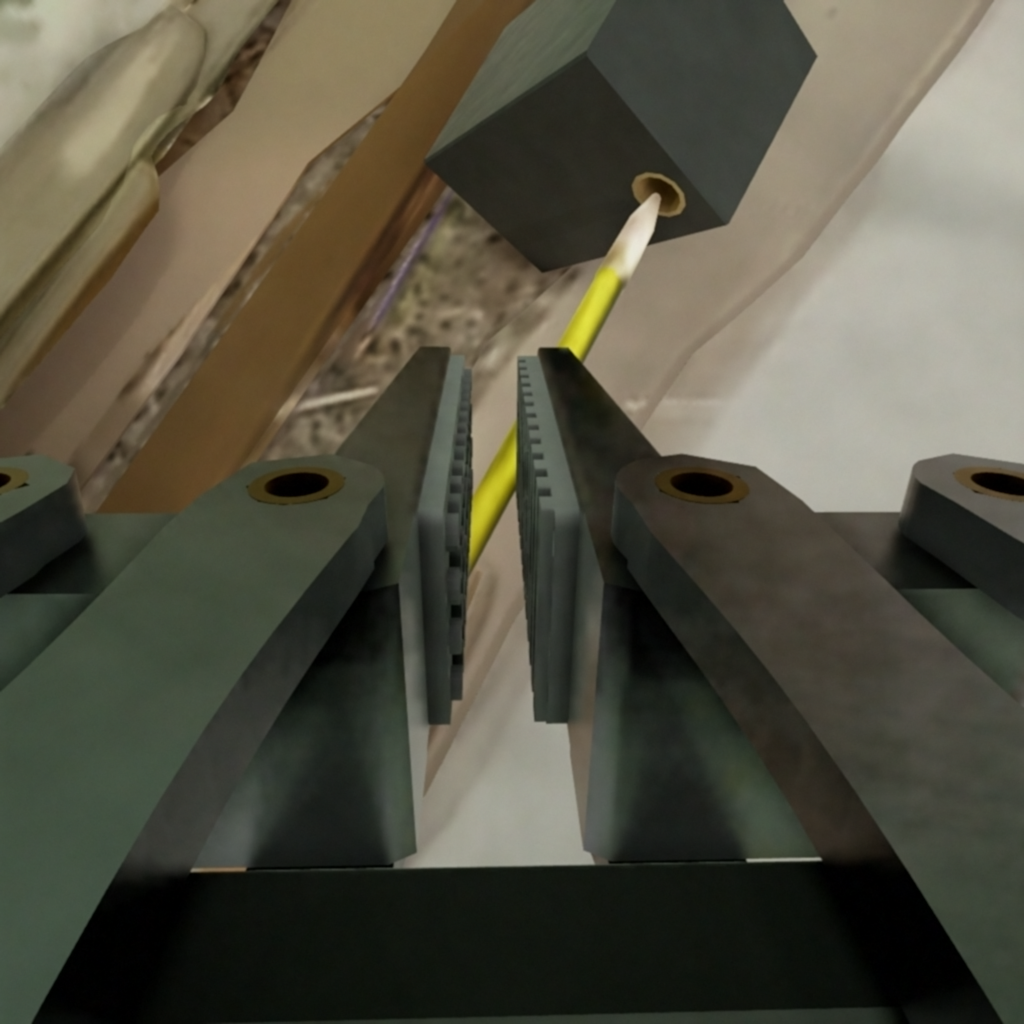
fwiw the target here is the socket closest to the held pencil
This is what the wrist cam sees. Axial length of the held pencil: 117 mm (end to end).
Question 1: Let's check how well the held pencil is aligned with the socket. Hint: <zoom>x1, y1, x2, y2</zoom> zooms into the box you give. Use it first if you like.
<zoom>530, 110, 740, 320</zoom>
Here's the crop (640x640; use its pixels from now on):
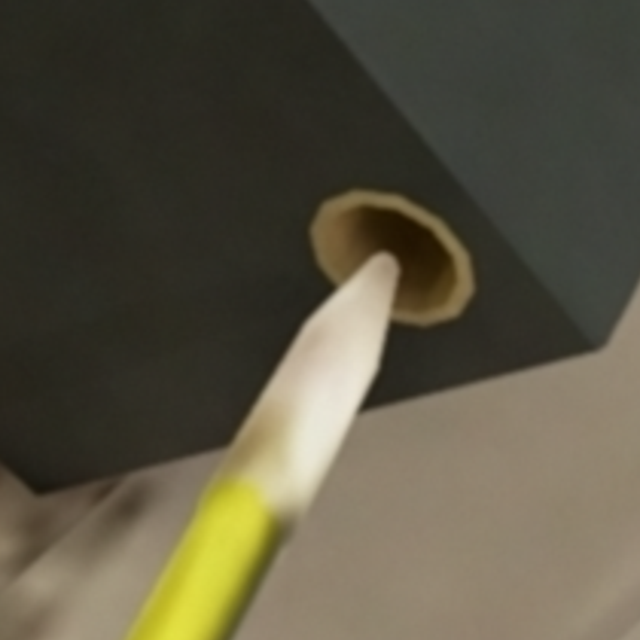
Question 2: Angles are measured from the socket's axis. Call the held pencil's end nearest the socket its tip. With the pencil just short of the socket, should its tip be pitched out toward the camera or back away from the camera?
Out toward the camera
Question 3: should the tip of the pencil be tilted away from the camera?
no
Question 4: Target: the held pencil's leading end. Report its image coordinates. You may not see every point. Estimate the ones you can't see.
[384, 266]
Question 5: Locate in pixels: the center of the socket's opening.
[391, 260]
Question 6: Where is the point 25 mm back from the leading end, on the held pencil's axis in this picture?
[235, 537]
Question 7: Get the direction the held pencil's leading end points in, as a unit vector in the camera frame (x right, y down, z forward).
[0.43, -0.82, 0.38]
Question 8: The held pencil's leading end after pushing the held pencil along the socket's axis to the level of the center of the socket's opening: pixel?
[390, 256]
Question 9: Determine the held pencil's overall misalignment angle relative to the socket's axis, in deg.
14 degrees
